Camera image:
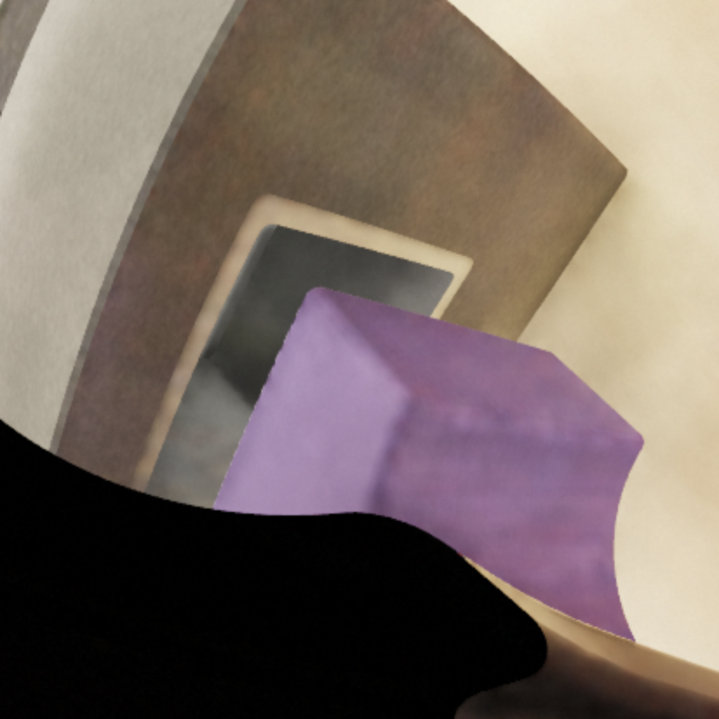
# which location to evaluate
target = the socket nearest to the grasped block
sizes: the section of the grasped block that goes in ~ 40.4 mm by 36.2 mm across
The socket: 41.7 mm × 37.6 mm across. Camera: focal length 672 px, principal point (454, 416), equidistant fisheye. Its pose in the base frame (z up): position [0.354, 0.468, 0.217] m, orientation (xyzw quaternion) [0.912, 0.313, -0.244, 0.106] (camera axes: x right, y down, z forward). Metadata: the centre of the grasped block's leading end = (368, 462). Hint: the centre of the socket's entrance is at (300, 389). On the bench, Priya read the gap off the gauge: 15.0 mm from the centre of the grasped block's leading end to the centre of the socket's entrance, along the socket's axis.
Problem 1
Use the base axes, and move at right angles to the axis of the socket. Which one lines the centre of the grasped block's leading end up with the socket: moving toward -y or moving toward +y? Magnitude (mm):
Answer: -y, 0.6 mm
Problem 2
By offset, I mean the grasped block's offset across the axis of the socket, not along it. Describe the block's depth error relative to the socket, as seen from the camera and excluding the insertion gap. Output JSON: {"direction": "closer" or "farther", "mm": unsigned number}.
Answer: {"direction": "closer", "mm": 1.5}
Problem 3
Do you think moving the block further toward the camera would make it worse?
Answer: Yes
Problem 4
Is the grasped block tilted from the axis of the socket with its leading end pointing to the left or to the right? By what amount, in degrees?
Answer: right, 8°
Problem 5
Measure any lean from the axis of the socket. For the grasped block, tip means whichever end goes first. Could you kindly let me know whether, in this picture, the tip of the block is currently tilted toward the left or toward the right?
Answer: The tip is tilted toward the right.
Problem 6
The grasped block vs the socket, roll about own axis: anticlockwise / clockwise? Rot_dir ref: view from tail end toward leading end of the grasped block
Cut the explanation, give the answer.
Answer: anticlockwise
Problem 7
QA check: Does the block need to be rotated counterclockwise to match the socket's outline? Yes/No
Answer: No
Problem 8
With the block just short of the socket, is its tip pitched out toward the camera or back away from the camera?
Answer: Back away from the camera
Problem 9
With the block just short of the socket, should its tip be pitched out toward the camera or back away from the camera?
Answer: Out toward the camera
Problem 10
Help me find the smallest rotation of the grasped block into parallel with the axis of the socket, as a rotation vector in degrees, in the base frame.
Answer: [0, 17, -1]
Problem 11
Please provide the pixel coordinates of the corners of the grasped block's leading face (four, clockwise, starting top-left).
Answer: (307, 278), (552, 347), (407, 571), (180, 580)
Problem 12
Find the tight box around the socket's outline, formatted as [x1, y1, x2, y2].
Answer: [131, 221, 457, 524]
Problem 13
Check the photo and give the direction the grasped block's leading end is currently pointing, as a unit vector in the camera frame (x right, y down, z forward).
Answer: [-0.52, -0.60, 0.61]
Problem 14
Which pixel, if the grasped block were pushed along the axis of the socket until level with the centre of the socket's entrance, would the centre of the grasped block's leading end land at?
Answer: (295, 385)
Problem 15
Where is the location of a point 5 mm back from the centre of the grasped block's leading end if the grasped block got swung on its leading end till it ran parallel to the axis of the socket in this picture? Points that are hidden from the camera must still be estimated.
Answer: (396, 490)
